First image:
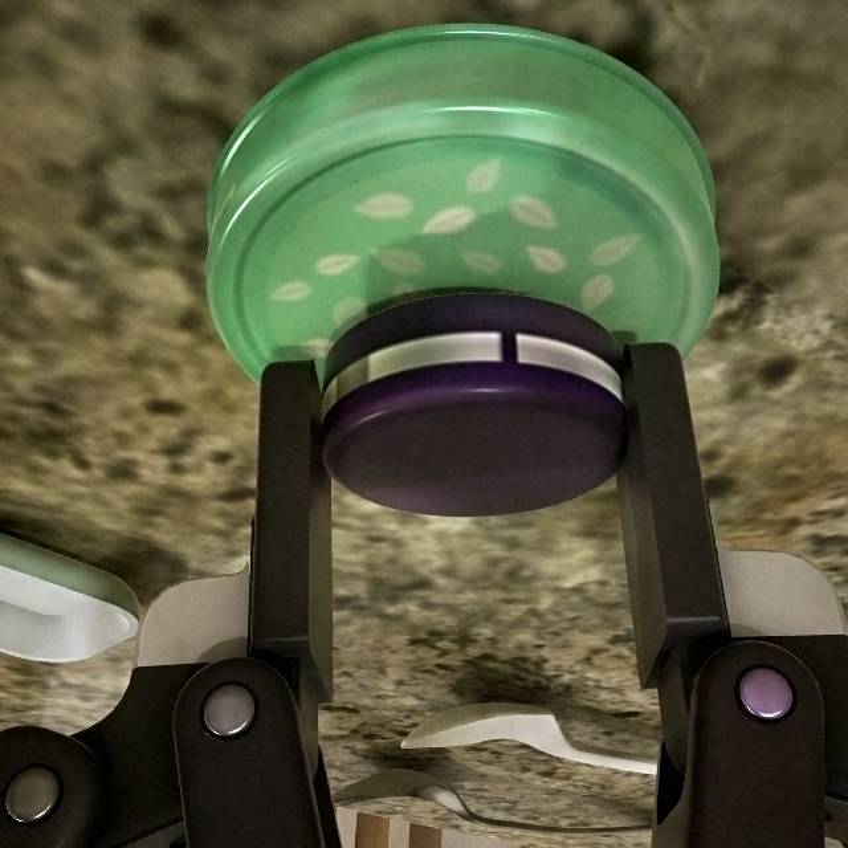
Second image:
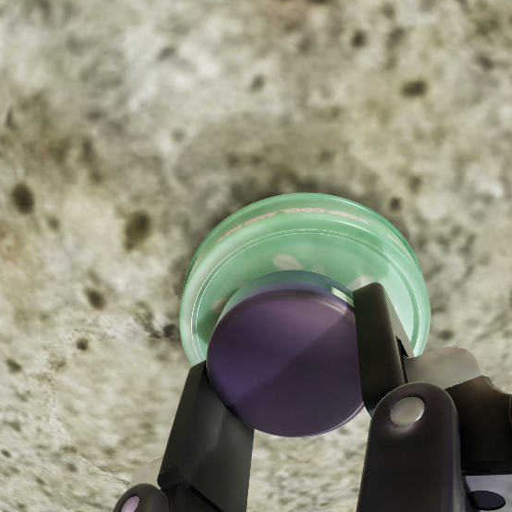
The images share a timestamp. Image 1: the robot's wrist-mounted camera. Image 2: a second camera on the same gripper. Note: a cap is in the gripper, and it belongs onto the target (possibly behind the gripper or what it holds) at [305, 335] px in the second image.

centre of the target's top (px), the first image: (461, 312)
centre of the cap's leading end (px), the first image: (472, 372)
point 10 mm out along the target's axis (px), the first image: (462, 371)
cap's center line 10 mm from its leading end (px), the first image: (474, 440)
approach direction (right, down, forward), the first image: [0.00, -0.82, 0.57]
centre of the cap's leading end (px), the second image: (295, 344)
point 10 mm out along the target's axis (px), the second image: (307, 358)
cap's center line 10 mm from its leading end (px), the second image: (292, 365)
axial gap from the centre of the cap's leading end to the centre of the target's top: 7.3 mm
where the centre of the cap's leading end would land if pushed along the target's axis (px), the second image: (294, 327)
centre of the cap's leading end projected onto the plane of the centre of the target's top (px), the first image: (470, 330)
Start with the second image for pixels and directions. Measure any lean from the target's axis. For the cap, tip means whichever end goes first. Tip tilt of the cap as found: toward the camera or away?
As found, the tip is tilted 8° away from the camera.
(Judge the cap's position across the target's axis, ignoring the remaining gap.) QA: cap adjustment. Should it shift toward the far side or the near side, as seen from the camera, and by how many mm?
Far side, 2.7 mm
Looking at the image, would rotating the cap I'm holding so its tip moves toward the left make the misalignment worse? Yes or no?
No
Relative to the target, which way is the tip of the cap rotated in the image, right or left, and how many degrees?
Right, 4 degrees
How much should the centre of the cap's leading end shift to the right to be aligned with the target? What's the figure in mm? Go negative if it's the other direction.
2.8
